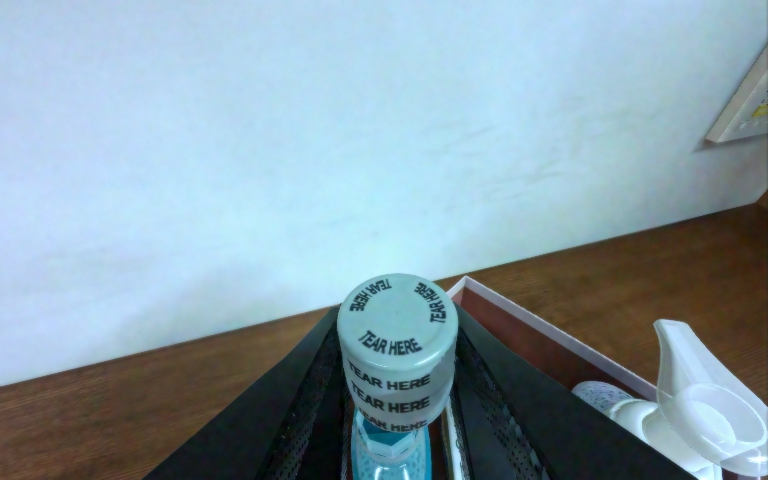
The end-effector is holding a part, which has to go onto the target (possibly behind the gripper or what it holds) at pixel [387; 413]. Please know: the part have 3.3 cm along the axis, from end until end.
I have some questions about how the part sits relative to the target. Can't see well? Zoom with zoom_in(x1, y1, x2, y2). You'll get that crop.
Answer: zoom_in(260, 180, 560, 480)
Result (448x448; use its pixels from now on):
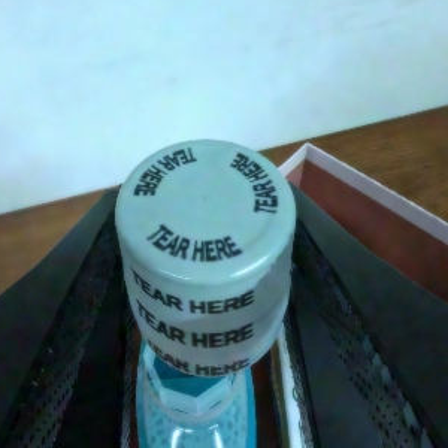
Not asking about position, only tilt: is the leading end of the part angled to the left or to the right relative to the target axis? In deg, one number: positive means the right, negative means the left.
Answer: 0
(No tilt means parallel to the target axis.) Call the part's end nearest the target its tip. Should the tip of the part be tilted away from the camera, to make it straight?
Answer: Yes
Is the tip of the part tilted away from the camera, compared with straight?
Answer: No
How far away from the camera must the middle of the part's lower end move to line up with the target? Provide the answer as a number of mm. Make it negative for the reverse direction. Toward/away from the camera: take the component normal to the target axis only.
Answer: +3.9
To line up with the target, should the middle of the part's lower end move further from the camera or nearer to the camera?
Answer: further
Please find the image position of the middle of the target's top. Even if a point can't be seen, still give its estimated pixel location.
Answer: [190, 348]
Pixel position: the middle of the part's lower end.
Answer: [208, 296]
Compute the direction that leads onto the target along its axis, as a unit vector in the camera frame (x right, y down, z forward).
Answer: [0.05, 0.76, 0.64]
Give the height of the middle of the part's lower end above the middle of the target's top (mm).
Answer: 39.1 mm
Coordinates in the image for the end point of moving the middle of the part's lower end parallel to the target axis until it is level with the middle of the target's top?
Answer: [211, 362]
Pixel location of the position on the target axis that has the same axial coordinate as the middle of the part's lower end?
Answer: [182, 281]
